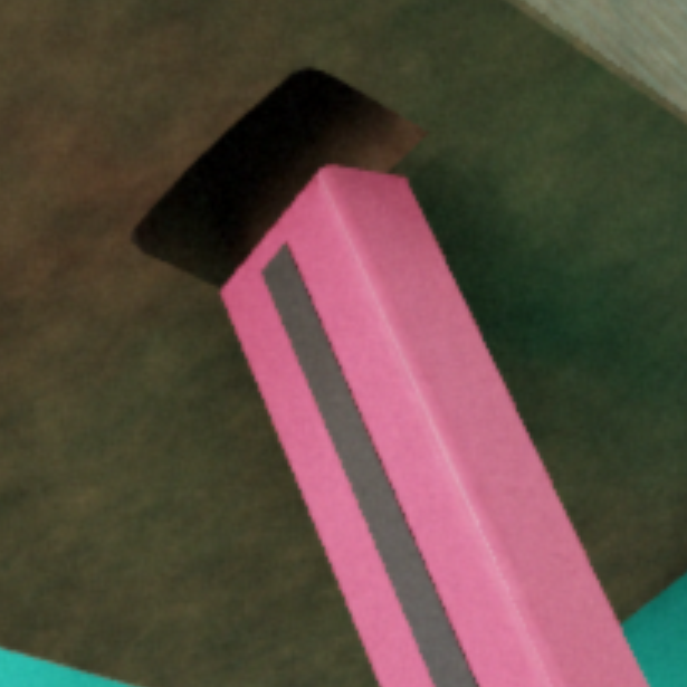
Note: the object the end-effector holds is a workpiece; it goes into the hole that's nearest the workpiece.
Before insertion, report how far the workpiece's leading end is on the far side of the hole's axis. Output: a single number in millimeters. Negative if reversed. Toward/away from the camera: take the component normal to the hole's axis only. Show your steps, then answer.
Leading end at [307, 234], hole at [273, 185]
Gap along the axis ≈ 2.7 mm
Pushed straight in, it lands at [292, 199]
Its miss has a component of 19.7 px further from the camera
Scale that way ≈ 12.7 px/mm
Offset = 19.7 / 12.7 = 1.6 mm
=> +1.6
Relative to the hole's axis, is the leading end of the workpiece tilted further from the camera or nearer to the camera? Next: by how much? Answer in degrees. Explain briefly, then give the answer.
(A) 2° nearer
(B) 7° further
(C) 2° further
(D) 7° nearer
If it were straight, the workpiece would be seen about 49° from end-on
It's seen about 56° from end-on
Its rear end leans 56 - 49 = 7° further from the camera, so its leading end points nearer to the camera
=> D
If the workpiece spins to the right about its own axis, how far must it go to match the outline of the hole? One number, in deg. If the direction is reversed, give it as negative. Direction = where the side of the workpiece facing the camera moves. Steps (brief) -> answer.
Across its leading end, its midline runs from [256, 295] to [361, 169]
Matched to the hole, that would run from [240, 292] to [377, 174]
So it's rolled about 14° to the left
=> +14
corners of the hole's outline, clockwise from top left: [115, 239], [301, 57], [429, 132], [248, 301]
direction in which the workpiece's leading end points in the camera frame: [-0.34, -0.77, 0.54]
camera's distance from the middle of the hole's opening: 11.9 cm
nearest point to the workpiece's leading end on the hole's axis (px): [288, 221]
